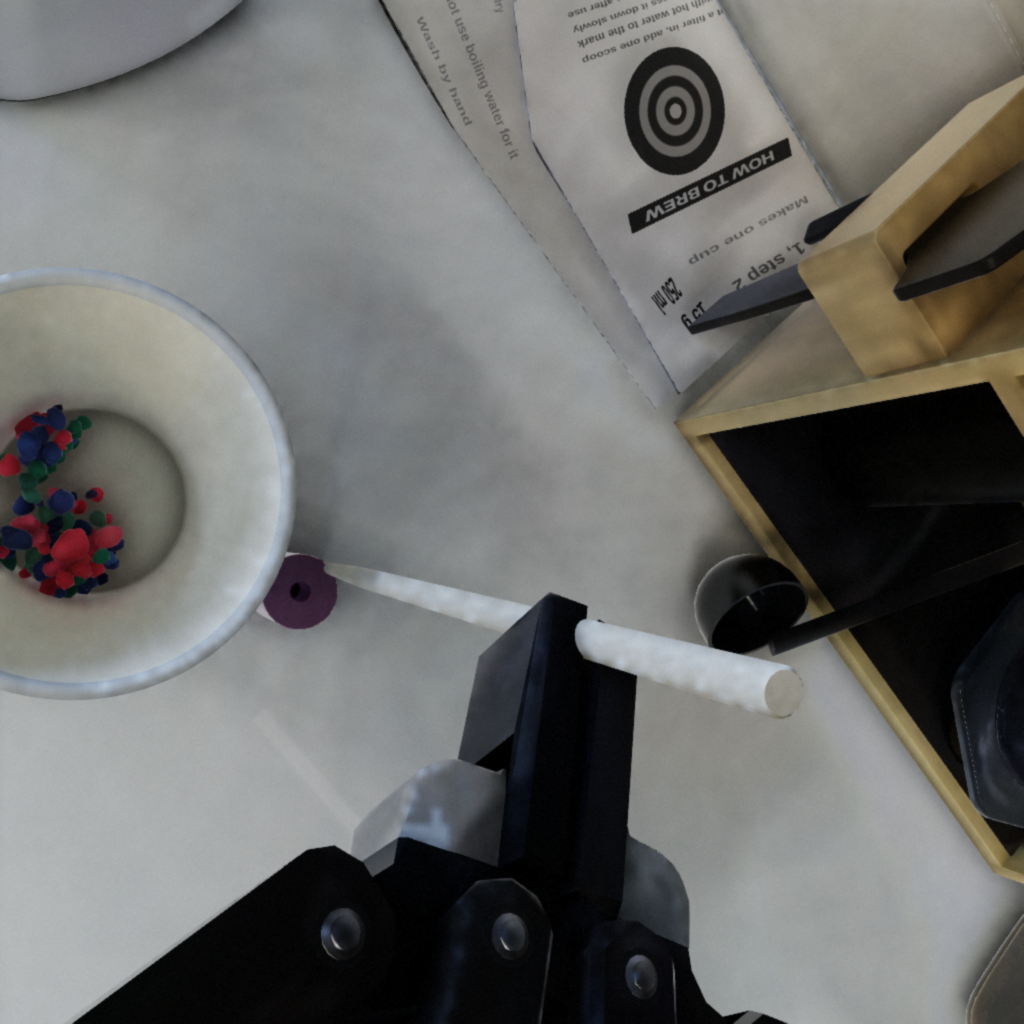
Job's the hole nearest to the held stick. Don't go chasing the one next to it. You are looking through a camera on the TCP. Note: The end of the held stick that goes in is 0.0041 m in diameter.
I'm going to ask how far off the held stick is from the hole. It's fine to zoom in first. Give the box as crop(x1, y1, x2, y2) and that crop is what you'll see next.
crop(270, 510, 390, 630)
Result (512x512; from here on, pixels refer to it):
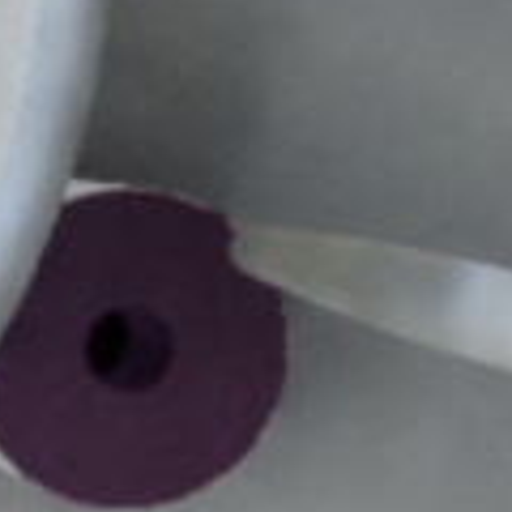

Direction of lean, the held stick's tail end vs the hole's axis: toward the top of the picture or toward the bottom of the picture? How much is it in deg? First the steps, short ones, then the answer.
Leading end at (251,249)
50 mm back along its center line: (420,295)
If it were straight, that would be at (426,275)
The difference has a component of 19.5 px toward the bottom of the picture
At about 17.19 px/mm, that's 19.5 / 17.19 = 1.1 mm
Its tail end leans asin(1.1 / 50) = 1° that way, so its leading end points toward the top of the picture
Answer: 1° down

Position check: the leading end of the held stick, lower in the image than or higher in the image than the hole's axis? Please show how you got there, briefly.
Leading end at (251,249), hole at (130,349)
Gap along the axis ≈ 6.3 mm
Pushed straight in, it lands at (233,246)
Its miss has a component of 101.0 px toward the top of the picture
Scale that way ≈ 14.28 px/mm
Offset = 101.0 / 14.28 = 7.1 mm
Answer: Higher

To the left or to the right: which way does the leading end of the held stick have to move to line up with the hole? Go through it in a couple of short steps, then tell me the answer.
Leading end at (251,249), hole at (130,349)
Gap along the axis ≈ 6.3 mm
Pushed straight in, it lands at (233,246)
Its miss has a component of 102.7 px to the right
Scale that way ≈ 14.29 px/mm
Offset = 102.7 / 14.29 = 7.2 mm
Answer: Left

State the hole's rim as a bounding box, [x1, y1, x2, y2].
[86, 305, 173, 392]

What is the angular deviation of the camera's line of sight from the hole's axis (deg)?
11

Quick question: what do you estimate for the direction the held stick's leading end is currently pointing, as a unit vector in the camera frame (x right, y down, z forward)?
[-0.37, 0.00, 0.93]

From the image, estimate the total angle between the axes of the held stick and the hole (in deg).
1
